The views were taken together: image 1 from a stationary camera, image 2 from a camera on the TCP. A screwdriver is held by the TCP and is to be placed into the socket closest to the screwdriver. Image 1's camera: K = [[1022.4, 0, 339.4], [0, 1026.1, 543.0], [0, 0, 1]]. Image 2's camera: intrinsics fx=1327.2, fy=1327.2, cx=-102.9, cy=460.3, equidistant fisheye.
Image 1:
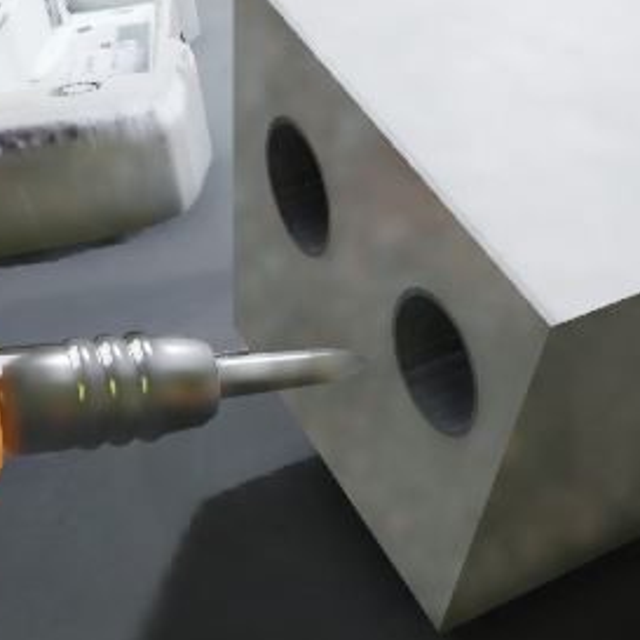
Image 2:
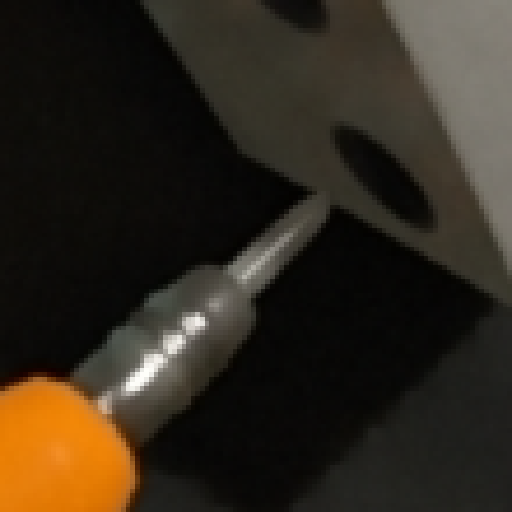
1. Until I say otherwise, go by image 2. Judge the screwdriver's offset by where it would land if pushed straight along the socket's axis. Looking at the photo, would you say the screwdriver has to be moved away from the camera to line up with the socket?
Yes
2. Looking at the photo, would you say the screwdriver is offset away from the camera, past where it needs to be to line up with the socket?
No
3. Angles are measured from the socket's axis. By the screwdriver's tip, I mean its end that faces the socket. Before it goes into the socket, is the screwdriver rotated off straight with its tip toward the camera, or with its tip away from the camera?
It's rotated with its tip away from the camera.
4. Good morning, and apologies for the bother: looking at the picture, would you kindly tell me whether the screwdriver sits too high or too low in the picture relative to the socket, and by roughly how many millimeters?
Too high, by 3 mm
